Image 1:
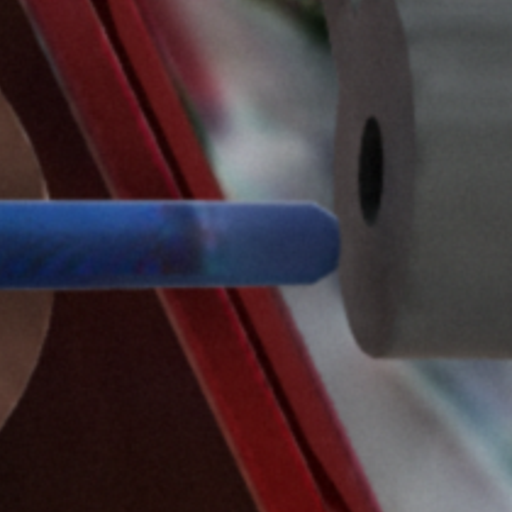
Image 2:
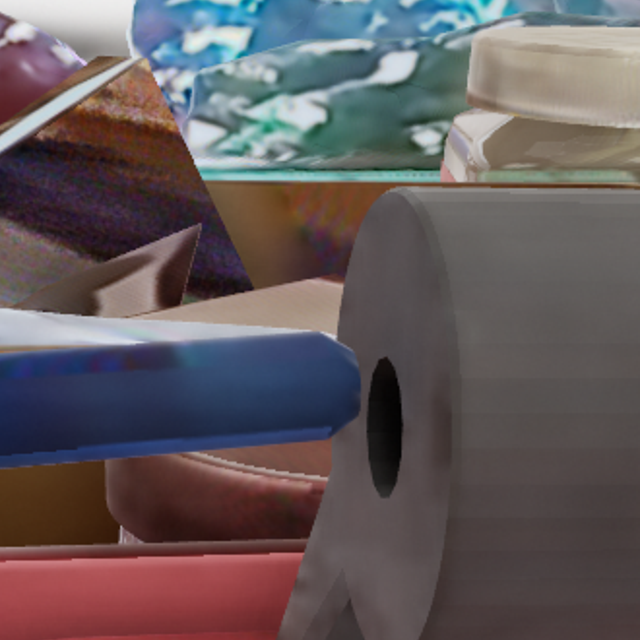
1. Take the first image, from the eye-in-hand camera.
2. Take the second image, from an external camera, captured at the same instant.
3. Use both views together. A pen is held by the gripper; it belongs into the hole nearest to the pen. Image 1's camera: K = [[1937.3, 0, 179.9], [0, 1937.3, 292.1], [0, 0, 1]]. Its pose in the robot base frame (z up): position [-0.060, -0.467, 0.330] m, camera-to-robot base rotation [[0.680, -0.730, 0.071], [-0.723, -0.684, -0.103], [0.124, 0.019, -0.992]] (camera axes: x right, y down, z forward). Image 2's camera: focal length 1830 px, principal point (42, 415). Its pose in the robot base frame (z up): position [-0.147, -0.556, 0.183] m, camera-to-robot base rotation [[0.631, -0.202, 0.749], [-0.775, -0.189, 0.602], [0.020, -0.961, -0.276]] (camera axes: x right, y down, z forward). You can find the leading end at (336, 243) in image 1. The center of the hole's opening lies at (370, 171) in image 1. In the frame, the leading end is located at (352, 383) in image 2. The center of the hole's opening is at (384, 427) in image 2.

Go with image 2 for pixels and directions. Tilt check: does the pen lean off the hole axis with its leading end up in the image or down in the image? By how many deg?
Up, 5°
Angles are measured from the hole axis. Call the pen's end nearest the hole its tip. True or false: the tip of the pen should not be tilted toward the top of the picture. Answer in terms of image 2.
True
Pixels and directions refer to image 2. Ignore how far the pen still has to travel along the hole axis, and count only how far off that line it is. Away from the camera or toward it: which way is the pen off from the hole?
toward
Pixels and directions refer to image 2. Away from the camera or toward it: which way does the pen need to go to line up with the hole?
away
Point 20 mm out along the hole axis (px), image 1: (167, 168)
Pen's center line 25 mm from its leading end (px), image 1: (72, 245)
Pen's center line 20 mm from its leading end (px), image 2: (77, 405)
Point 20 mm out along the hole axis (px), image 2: (124, 427)
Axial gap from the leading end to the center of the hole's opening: 4.4 mm
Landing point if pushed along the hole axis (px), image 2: (413, 383)
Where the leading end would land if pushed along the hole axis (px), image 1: (382, 243)
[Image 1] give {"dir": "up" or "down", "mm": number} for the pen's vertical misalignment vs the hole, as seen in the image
{"dir": "down", "mm": 7.0}
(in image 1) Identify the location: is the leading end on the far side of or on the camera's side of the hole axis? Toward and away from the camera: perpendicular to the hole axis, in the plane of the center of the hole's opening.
Camera's side
